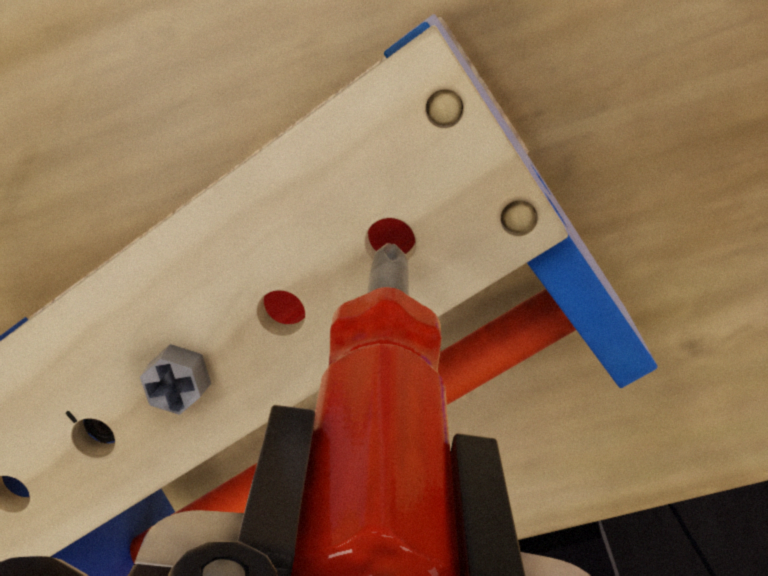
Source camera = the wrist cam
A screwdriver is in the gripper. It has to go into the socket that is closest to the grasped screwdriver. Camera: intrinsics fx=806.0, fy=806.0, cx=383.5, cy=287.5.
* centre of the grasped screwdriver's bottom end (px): (390, 249)
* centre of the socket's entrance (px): (390, 242)
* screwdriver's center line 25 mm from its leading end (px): (388, 286)
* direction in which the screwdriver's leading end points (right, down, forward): [0.03, -0.41, 0.91]
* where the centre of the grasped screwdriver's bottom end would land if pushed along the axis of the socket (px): (392, 239)
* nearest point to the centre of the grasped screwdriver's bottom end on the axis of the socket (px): (387, 252)

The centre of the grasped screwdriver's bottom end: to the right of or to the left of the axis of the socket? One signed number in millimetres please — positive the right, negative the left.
0.6

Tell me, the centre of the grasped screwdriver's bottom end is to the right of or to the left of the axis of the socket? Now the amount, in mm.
0.6 mm right

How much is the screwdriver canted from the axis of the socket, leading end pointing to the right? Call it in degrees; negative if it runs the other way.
-4

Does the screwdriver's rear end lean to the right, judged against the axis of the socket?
yes

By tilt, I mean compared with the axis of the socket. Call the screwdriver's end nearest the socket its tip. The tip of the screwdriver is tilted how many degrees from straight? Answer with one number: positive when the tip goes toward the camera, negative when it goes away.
+4°

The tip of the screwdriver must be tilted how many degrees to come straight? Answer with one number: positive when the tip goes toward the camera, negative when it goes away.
-4°

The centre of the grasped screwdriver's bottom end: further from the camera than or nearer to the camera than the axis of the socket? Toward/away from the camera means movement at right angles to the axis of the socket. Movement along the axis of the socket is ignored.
nearer

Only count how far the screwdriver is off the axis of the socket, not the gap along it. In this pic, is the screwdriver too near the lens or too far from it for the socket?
Too near
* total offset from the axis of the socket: 1.2 mm
